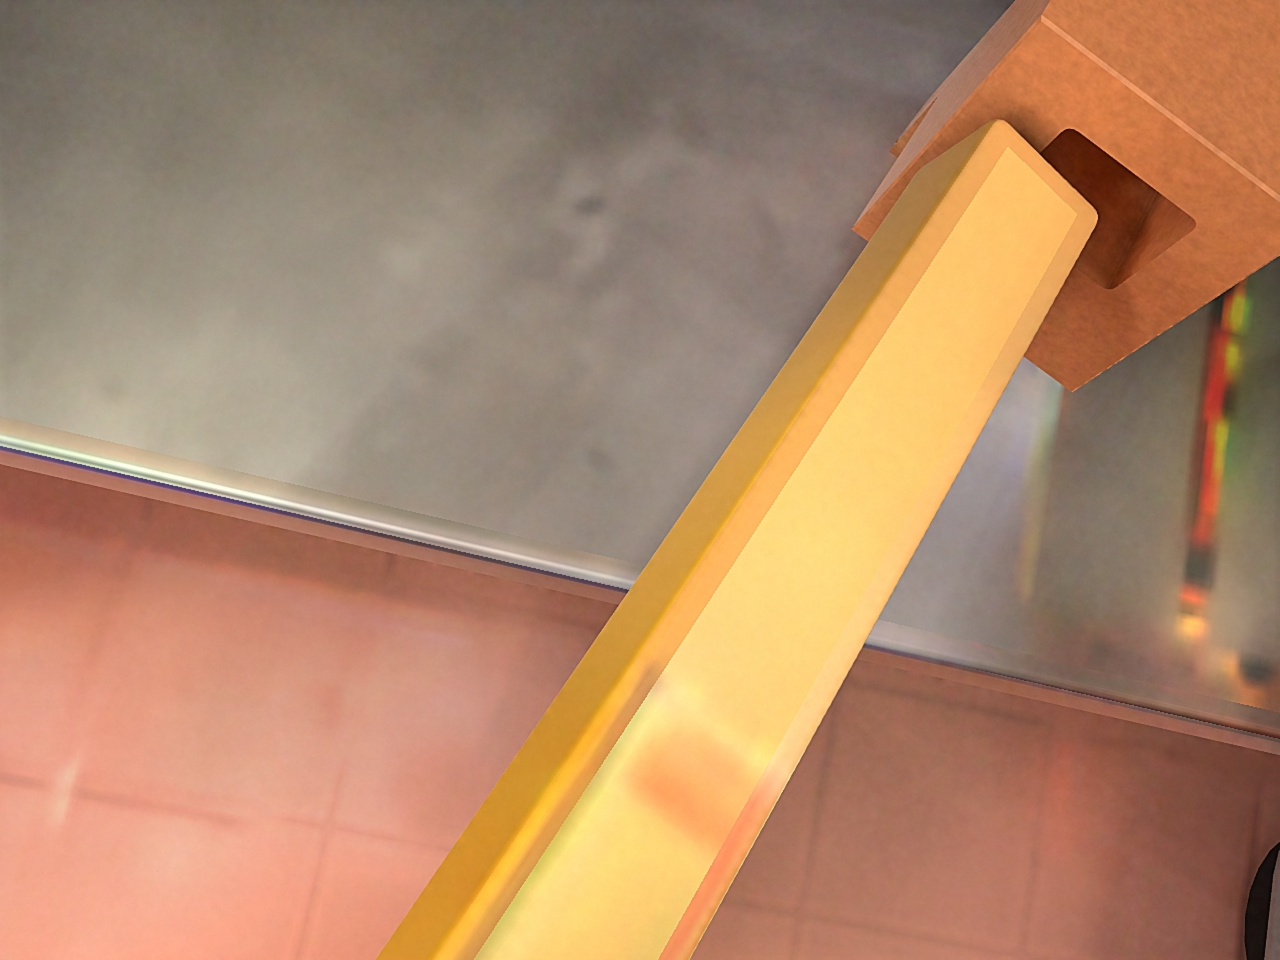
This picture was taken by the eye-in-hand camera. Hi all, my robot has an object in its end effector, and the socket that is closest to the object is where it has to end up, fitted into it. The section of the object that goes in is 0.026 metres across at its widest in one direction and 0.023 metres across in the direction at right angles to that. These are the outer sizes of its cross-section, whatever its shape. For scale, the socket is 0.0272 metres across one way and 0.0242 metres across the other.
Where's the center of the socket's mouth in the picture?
(1090, 212)

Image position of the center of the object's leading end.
(1009, 187)

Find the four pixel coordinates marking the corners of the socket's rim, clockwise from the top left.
(988, 202), (1069, 124), (1201, 224), (1108, 292)

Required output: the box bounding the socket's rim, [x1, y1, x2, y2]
[988, 124, 1201, 292]

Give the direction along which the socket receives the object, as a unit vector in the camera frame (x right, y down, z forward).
[0.50, -0.74, 0.45]

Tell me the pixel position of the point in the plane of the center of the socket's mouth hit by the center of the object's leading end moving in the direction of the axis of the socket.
(1017, 173)

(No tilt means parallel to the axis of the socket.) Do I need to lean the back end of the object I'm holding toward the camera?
Yes.

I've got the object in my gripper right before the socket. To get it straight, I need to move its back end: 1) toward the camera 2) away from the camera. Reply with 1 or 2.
1

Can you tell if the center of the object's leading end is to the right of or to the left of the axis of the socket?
left

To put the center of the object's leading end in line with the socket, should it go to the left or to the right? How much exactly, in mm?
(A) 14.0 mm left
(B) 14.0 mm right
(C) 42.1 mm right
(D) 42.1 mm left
B

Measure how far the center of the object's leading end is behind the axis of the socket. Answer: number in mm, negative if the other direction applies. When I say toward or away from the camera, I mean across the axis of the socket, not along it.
-0.8

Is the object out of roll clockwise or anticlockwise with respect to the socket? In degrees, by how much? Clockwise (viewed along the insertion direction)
clockwise, 9 degrees

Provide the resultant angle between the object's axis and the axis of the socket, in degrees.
5 degrees

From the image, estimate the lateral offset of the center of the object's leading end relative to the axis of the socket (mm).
14.0 mm
